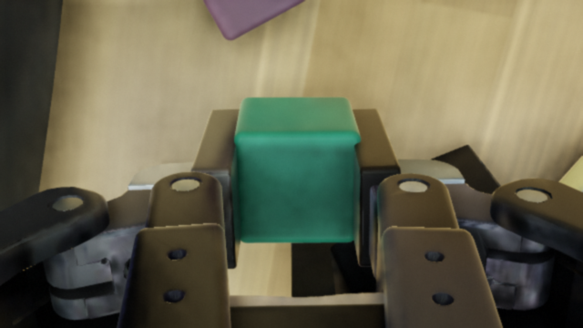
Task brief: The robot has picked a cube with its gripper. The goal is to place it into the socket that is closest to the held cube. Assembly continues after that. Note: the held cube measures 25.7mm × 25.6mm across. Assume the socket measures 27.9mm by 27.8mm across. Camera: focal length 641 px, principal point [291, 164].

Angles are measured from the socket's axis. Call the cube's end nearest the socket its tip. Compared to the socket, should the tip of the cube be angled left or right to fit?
Right.
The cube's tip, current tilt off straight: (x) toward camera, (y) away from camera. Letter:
y
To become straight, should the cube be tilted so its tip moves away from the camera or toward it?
It should be tilted so its tip moves toward the camera.
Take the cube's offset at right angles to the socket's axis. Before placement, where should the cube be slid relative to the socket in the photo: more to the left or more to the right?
It should be slid more to the right.
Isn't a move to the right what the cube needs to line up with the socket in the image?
Yes
